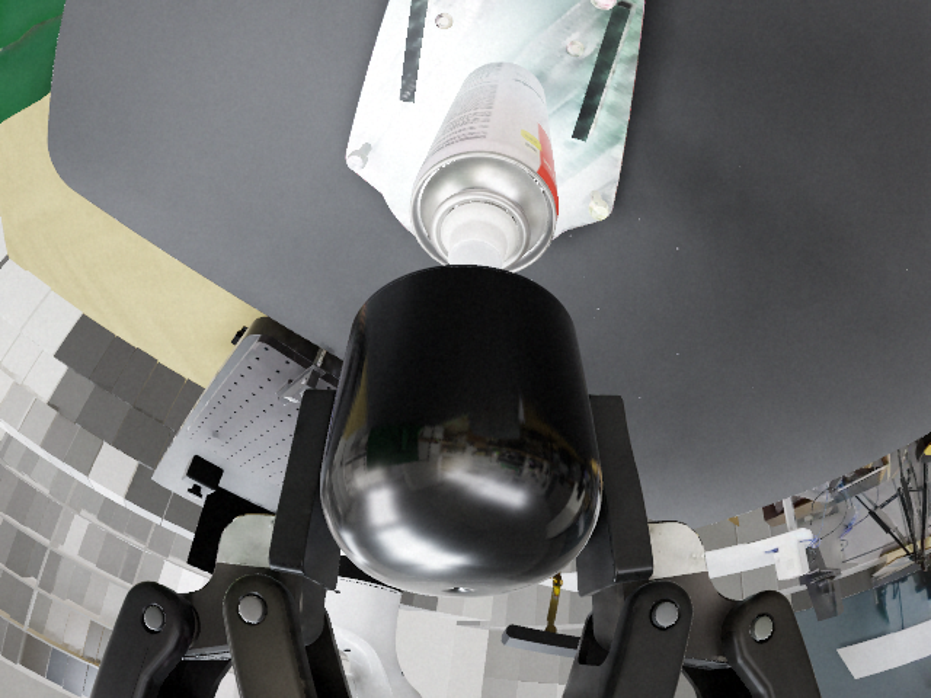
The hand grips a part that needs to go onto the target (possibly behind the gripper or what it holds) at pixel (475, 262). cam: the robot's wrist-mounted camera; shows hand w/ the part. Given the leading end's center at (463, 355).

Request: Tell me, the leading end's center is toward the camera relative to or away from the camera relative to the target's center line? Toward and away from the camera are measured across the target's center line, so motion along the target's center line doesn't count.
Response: Toward

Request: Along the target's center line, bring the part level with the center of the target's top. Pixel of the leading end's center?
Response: (478, 256)

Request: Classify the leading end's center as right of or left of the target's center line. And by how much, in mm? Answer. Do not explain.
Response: 0.6 mm right

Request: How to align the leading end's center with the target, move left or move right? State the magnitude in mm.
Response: 0.6 mm left

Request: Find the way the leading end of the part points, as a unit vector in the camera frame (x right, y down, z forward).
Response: [0.01, -0.74, 0.67]

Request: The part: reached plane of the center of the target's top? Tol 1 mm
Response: No

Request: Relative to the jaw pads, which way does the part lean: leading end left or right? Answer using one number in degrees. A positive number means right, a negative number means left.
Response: 0

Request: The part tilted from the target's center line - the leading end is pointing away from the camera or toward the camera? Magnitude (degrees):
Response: 2 deg away

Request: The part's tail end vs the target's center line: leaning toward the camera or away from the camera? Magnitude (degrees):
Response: 2 deg toward

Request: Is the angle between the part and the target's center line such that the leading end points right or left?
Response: Left

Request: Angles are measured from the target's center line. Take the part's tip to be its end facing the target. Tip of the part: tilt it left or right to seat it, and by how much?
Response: Right by 6°
